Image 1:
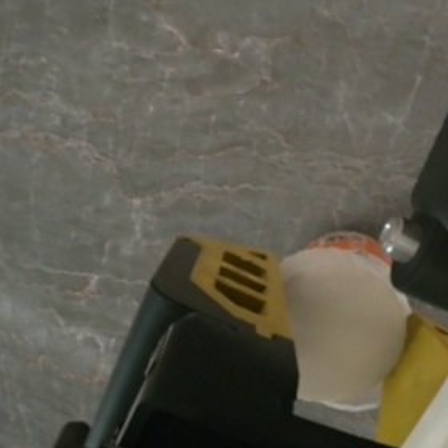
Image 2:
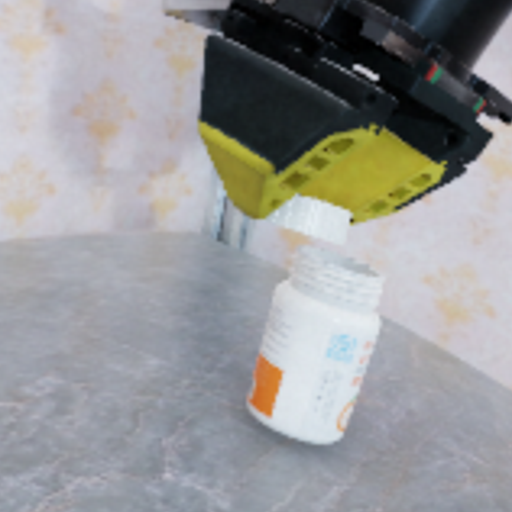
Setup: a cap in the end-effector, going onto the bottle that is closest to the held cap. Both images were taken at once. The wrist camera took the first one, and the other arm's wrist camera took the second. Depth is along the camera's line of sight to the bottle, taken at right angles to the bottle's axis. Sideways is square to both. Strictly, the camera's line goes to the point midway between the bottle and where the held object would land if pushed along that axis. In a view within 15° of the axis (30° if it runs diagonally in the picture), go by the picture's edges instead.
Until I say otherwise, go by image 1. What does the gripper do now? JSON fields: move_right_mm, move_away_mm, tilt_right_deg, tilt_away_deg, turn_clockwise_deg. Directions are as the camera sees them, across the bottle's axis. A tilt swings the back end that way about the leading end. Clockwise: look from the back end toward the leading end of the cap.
{"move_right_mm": 8.8, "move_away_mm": 21.7, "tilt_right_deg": -8, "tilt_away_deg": -1, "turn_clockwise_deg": 0}
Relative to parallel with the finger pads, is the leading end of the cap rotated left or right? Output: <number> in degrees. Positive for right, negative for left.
-2
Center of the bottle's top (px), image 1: (356, 365)
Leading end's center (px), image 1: (323, 316)
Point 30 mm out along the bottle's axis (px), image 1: (363, 417)
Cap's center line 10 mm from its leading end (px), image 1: (328, 330)
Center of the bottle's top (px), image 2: (341, 260)
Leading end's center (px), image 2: (290, 227)
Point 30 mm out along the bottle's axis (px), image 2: (358, 195)
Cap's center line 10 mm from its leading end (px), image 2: (295, 205)
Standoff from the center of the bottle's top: 8.6 mm
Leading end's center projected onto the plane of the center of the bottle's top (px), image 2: (285, 246)
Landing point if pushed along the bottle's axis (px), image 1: (322, 304)
